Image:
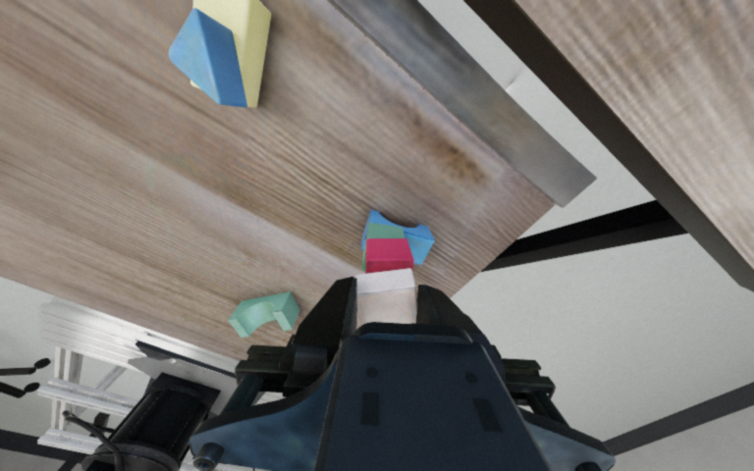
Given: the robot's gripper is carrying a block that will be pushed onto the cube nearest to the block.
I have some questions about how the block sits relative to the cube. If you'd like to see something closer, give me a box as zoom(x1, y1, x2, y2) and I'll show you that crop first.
zoom(330, 230, 440, 340)
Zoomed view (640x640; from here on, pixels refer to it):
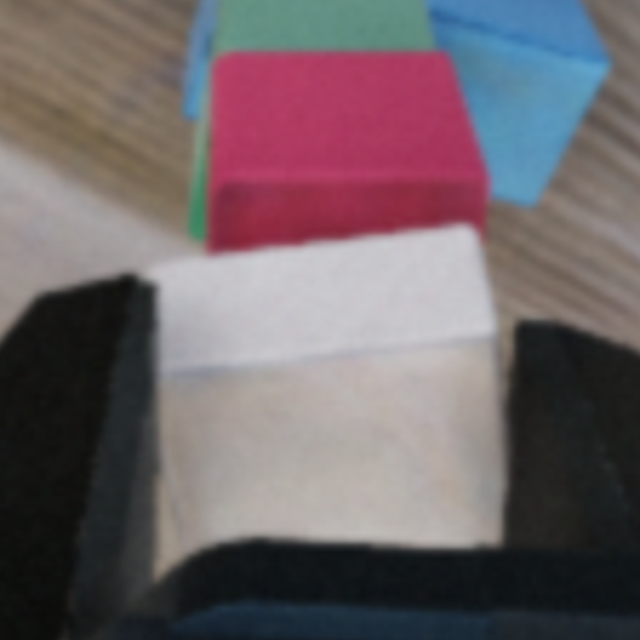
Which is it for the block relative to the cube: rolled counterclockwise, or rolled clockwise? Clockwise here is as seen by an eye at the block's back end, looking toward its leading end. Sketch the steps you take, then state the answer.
Across its leading end, its midline runs from [175, 374] to [488, 339]
Matched to the cube, that would run from [172, 353] to [487, 360]
So it's rolled about 10° counterclockwise
So: Counterclockwise
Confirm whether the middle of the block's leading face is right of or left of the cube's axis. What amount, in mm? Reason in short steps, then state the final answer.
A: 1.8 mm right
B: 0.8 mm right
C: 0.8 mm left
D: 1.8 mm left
Leading end at [330, 357], cube at [342, 294]
Gap along the axis ≈ 14.9 mm
Pushed straight on, it lands at [323, 261]
Its miss has a component of 16.5 px left
Scale that way ≈ 9.29 px/mm
Offset = 16.5 / 9.29 = 1.8 mm
So: D
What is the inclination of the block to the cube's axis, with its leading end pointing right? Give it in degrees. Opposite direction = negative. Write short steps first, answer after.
Leading end at [330, 357]
10 mm back along its center line: [334, 435]
If it were straight, that would be at [335, 433]
The difference has a component of 1.8 px left
At about 11.14 px/mm, that's 1.8 / 11.14 = 0.2 mm
Its back end leans asin(0.2 / 10) = 1° that way, so its leading end points right
So: +1
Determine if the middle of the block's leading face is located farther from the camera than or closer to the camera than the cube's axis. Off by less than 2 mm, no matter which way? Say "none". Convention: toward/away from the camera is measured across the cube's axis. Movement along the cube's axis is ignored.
Closer
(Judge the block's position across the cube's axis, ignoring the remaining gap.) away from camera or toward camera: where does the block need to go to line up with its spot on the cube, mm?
away from camera, 4.6 mm
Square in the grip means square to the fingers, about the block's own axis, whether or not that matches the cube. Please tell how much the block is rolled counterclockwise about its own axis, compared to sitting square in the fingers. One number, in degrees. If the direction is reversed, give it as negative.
+12
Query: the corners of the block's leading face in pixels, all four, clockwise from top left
[145, 258], [476, 218], [498, 446], [202, 478]
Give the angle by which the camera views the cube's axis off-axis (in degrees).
39 degrees
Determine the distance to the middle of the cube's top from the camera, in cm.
14.3 cm
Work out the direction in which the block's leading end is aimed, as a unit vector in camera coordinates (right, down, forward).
[0.00, -0.49, 0.87]
